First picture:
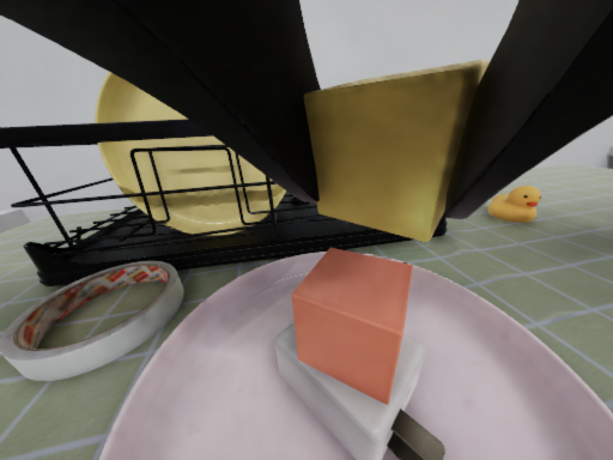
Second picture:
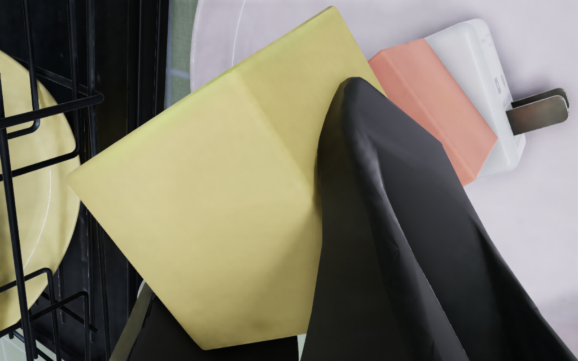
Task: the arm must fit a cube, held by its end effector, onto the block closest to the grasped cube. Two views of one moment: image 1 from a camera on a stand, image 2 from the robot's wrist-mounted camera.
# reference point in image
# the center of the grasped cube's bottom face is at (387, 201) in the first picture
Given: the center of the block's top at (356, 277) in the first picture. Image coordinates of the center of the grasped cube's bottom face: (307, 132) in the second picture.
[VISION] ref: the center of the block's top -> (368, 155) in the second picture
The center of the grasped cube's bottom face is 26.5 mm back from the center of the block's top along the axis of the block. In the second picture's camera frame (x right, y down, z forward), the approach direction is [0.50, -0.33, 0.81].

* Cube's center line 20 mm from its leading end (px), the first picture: (391, 138)
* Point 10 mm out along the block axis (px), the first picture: (358, 254)
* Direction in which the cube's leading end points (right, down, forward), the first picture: [0.16, 0.81, 0.57]
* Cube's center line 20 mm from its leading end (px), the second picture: (260, 186)
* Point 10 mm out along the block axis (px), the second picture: (352, 168)
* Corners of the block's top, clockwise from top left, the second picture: (278, 136), (381, 47), (478, 179), (357, 246)
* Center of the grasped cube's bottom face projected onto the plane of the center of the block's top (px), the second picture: (360, 104)
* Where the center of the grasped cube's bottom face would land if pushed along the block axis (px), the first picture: (379, 266)
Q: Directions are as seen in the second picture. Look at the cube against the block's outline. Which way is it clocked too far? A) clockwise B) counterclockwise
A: A
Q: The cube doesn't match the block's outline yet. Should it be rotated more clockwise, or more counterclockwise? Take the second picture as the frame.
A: It should be rotated more counterclockwise.
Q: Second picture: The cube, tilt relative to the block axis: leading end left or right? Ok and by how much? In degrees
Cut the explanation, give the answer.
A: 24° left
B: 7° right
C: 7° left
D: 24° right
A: C
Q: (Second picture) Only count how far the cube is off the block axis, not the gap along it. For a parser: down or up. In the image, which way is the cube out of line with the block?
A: up
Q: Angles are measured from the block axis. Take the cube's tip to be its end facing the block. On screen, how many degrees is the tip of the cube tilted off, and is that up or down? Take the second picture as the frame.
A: 9°, up
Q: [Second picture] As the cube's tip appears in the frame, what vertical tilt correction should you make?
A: Tip tilted down
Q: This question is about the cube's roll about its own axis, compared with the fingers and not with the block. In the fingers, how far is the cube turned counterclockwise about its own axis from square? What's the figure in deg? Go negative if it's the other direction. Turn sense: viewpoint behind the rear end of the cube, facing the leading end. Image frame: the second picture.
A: -11
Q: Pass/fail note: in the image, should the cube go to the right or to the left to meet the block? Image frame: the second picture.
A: To the right
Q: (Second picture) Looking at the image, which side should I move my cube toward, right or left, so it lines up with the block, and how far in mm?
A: Right, 2.7 mm
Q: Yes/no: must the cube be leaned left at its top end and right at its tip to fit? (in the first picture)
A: no
